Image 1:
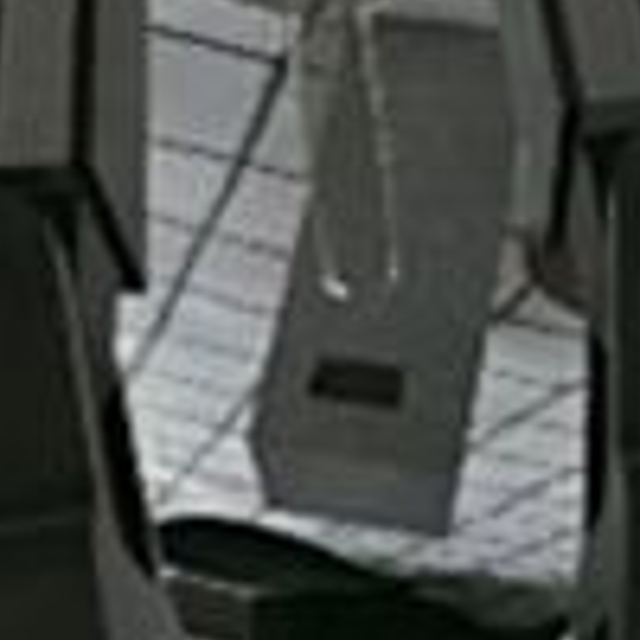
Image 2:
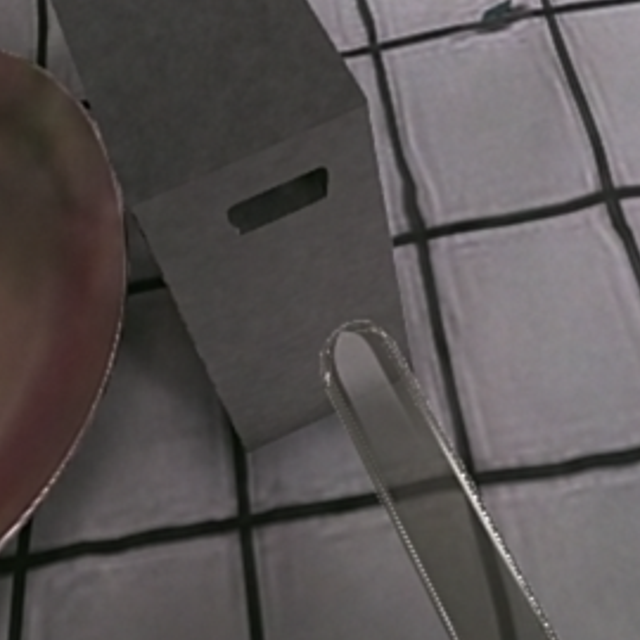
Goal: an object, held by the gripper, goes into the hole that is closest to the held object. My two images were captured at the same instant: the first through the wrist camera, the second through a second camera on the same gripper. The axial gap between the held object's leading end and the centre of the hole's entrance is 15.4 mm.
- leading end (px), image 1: [363, 287]
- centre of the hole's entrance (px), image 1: [357, 382]
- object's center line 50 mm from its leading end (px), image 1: [344, 144]
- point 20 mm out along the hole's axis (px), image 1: [354, 340]
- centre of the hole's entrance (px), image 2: [280, 201]
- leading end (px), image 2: [343, 330]
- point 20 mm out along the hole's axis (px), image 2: [342, 327]
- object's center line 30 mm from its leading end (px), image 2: [458, 549]
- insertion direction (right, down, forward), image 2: [-0.38, -0.65, 0.66]
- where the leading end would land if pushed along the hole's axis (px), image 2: [297, 238]
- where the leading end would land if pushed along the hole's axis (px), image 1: [364, 322]

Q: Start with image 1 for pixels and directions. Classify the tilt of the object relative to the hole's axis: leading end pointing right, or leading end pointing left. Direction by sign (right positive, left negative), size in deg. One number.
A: +1

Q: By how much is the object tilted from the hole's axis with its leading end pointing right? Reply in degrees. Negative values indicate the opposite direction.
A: +1

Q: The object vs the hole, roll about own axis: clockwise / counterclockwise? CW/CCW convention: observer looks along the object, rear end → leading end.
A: counterclockwise

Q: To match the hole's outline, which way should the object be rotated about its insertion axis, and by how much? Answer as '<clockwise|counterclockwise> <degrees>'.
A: clockwise 19

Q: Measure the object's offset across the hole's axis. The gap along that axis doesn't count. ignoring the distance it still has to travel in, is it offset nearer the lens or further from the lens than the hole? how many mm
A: further from the lens, 10 mm

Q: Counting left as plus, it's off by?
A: -2 mm
